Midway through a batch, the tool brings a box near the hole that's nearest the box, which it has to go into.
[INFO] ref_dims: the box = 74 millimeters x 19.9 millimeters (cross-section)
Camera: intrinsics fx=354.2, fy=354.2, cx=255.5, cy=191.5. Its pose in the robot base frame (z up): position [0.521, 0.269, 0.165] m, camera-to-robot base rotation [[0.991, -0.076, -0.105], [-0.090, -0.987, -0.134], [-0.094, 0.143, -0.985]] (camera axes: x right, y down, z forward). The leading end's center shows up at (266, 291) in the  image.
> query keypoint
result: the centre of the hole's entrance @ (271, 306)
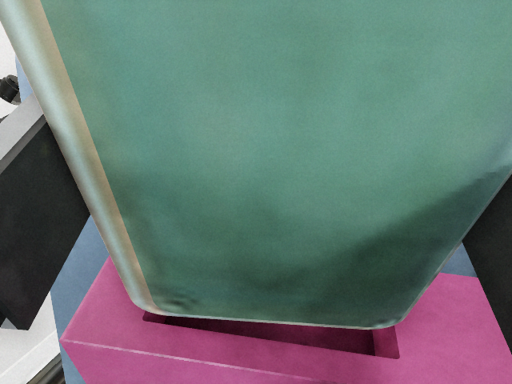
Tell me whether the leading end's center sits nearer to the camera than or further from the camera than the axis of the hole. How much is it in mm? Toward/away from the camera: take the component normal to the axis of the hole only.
Further, 0.4 mm

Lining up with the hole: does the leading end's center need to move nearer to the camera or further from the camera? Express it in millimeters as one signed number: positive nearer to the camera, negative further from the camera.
0.4

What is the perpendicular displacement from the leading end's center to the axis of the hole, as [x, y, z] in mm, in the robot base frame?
[1.9, -0.6, 0.3]

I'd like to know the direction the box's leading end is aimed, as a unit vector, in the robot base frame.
[-0.16, -0.78, -0.61]

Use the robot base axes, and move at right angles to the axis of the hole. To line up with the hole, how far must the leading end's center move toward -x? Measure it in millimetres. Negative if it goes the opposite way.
-1.9

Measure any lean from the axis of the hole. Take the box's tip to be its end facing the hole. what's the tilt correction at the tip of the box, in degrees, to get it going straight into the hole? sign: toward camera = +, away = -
+6°

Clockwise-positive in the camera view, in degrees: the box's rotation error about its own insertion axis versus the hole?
-5°

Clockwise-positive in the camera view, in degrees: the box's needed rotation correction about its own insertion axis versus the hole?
5°

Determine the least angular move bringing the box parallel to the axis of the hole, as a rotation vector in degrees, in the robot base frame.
[-6, 1, 0]

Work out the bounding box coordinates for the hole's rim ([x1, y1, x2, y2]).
[141, 263, 400, 359]

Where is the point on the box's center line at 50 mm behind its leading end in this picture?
(278, 170)

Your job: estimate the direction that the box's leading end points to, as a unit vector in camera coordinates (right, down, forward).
[-0.03, 0.69, 0.72]

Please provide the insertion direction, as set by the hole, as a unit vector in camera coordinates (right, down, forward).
[-0.04, 0.77, 0.64]

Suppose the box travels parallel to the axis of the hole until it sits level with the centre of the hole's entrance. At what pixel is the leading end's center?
(264, 304)

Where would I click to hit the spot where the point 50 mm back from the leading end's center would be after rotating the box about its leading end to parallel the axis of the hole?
(279, 154)

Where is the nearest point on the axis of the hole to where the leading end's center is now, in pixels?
(272, 293)
